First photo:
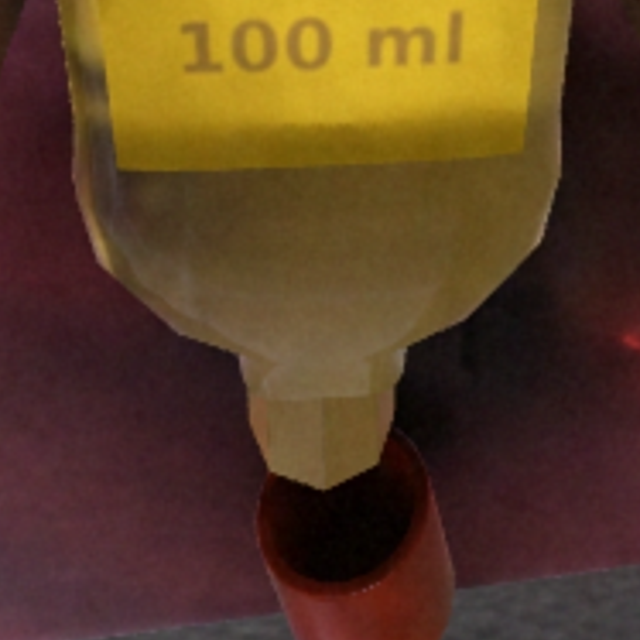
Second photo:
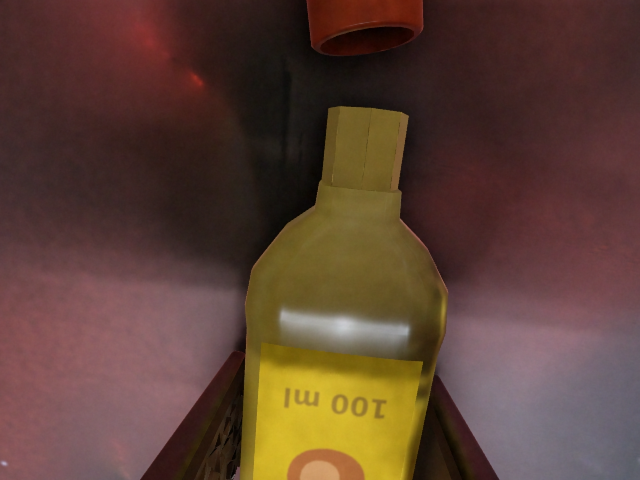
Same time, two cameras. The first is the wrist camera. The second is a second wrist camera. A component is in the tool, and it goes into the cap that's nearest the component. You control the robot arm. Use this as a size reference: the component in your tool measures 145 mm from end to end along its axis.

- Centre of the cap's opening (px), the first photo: (341, 498)
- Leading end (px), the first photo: (322, 417)
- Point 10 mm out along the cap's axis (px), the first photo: (322, 442)
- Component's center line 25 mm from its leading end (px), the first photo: (320, 251)
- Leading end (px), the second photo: (368, 111)
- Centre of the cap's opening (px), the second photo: (366, 42)
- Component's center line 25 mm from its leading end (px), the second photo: (353, 233)
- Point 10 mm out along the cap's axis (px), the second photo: (370, 99)
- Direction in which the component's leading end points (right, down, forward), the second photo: [0.10, -0.96, -0.26]
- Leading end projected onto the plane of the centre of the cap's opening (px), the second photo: (363, 44)
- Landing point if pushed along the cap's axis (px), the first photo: (343, 484)
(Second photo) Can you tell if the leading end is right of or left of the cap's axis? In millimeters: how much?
0.5 mm left
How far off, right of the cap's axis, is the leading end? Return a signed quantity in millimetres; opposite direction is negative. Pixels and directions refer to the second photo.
-0.5
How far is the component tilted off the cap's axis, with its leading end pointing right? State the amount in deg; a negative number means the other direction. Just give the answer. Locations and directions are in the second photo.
+12
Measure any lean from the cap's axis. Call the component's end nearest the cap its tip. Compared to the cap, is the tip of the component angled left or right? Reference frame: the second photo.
Right.
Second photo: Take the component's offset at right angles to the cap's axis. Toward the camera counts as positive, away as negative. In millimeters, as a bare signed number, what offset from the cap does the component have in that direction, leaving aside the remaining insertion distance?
-1.5
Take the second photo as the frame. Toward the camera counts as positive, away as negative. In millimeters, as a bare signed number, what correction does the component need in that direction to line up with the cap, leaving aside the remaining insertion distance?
1.5
